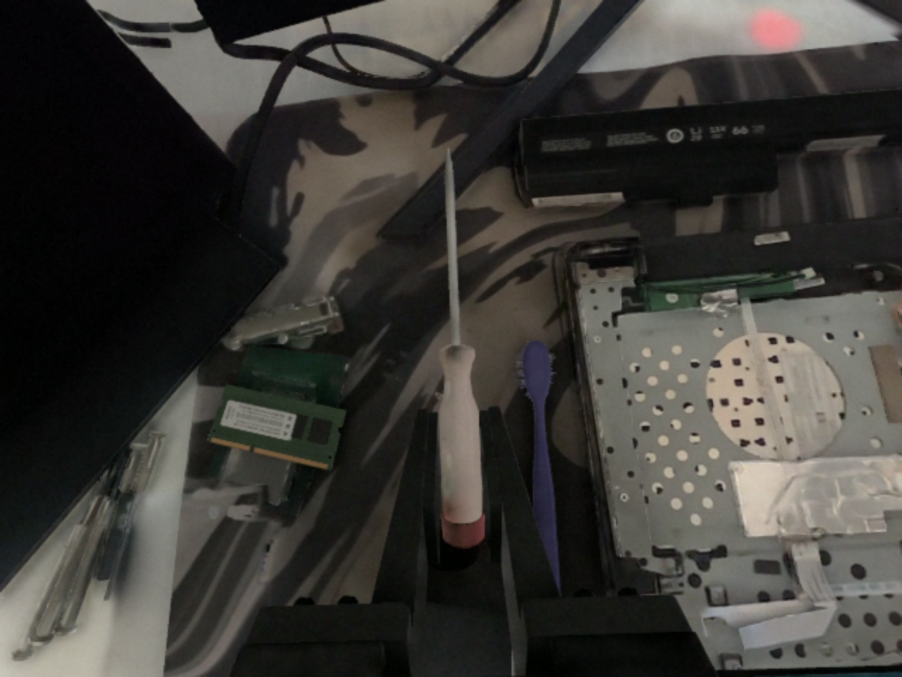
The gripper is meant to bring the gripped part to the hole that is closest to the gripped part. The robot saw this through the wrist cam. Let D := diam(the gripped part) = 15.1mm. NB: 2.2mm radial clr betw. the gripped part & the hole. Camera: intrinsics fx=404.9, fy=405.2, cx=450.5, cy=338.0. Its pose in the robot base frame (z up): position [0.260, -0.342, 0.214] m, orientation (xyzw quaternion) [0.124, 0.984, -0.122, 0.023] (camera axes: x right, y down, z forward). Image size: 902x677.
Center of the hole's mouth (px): [451, 550]
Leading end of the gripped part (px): [463, 538]
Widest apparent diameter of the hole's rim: 58 px
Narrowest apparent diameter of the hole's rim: 39 px
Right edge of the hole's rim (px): [479, 550]
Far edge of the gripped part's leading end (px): [463, 528]
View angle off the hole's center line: 53°
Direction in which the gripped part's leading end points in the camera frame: [0.04, 1.00, 0.05]

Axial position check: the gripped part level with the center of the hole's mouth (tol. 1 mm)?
Yes
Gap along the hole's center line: 0.07 cm
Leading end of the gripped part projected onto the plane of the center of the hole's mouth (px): [463, 540]
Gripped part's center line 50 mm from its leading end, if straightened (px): [461, 402]

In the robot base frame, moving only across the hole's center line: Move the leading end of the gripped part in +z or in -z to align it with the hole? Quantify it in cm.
+z, 0.48 cm

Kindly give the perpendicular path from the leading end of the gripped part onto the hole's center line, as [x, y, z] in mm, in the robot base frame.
[4.5, 1.0, 4.8]

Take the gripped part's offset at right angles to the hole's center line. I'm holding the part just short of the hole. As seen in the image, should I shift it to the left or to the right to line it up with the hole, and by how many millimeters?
To the left, 4.5 mm

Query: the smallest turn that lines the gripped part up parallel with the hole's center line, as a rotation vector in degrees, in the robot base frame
[-7, 1, -2]

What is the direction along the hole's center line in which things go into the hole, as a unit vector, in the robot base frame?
[0.23, 0.89, -0.40]

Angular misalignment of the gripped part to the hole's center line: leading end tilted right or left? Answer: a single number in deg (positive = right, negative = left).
1

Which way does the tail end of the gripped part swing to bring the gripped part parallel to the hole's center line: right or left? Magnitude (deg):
Right, 1°

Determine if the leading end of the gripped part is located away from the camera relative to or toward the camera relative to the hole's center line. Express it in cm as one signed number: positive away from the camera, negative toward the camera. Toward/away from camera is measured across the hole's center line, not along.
0.49

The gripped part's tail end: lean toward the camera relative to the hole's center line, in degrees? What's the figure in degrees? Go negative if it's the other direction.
-7

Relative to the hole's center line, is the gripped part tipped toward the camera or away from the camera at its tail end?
Away
